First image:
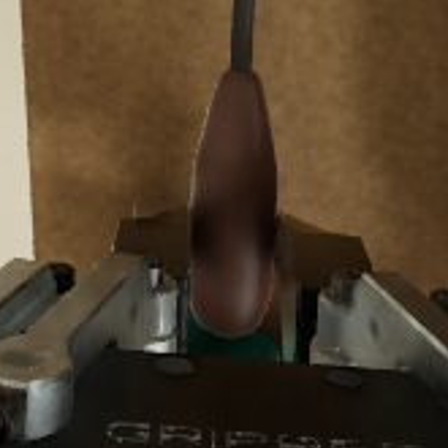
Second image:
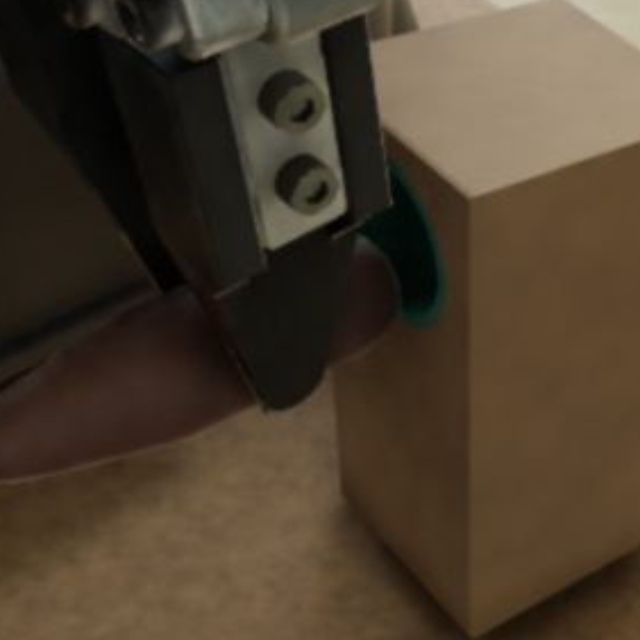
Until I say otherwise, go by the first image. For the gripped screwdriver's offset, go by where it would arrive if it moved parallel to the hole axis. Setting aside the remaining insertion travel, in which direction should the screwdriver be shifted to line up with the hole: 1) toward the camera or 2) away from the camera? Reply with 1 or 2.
1

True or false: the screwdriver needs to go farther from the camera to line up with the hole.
False

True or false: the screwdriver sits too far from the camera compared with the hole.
True

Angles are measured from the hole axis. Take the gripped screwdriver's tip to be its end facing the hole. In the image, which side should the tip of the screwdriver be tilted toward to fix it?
Left

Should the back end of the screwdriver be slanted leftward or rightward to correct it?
It should be slanted rightward.
